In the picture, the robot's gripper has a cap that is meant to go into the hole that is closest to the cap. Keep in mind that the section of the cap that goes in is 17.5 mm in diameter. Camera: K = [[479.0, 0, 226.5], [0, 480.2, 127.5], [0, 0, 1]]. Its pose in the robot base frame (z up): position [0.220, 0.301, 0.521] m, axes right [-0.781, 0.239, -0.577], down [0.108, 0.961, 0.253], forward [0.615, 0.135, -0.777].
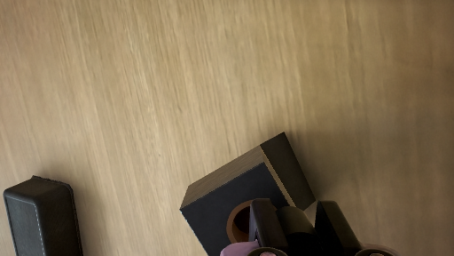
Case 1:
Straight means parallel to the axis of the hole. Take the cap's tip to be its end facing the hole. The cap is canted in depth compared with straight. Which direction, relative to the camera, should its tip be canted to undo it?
Away from the camera
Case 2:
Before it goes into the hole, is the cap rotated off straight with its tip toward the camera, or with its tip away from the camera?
It's rotated with its tip toward the camera.
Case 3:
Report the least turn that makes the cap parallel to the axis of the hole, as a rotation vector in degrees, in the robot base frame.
[7, 1, 5]
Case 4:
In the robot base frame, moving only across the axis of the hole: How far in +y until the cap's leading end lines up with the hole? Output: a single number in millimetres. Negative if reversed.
1
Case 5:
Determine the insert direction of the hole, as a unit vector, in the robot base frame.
[0.58, 0.00, -0.82]
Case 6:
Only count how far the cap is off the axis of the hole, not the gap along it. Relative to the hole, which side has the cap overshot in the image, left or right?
Right
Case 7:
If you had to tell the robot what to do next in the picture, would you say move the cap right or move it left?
I'd say move it left.
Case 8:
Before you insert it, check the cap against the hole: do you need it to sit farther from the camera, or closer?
Farther
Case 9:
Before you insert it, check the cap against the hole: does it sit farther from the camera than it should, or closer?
Closer
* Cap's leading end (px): (288, 224)
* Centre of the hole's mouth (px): (255, 227)
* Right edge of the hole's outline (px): (278, 223)
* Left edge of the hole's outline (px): (232, 232)
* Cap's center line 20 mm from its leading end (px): (297, 253)
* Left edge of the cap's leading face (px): (267, 229)
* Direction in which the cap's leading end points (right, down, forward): [-0.04, -0.28, 0.96]
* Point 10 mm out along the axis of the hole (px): (256, 237)
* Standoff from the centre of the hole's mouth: 8 mm
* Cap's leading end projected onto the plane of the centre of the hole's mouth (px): (286, 217)
